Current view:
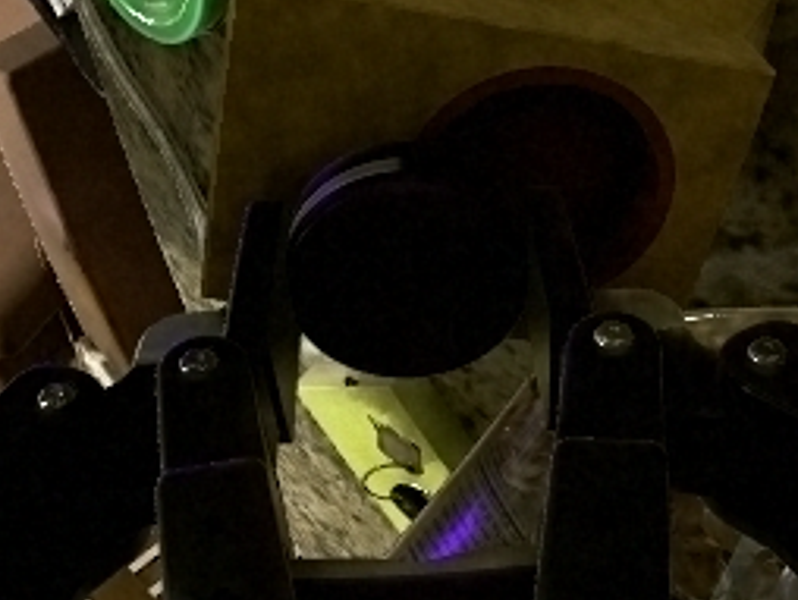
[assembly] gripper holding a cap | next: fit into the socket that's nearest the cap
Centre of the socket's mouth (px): [540, 195]
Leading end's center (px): [405, 240]
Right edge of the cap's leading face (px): [519, 222]
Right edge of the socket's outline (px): [658, 174]
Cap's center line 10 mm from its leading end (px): [406, 275]
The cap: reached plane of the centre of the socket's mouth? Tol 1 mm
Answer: Yes
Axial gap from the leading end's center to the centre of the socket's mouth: 1 mm
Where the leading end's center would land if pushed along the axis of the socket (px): [405, 238]
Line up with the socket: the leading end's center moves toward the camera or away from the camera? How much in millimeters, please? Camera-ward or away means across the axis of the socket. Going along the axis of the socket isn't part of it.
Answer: Toward, 4 mm
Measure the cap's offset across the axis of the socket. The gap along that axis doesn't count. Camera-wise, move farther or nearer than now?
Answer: Nearer
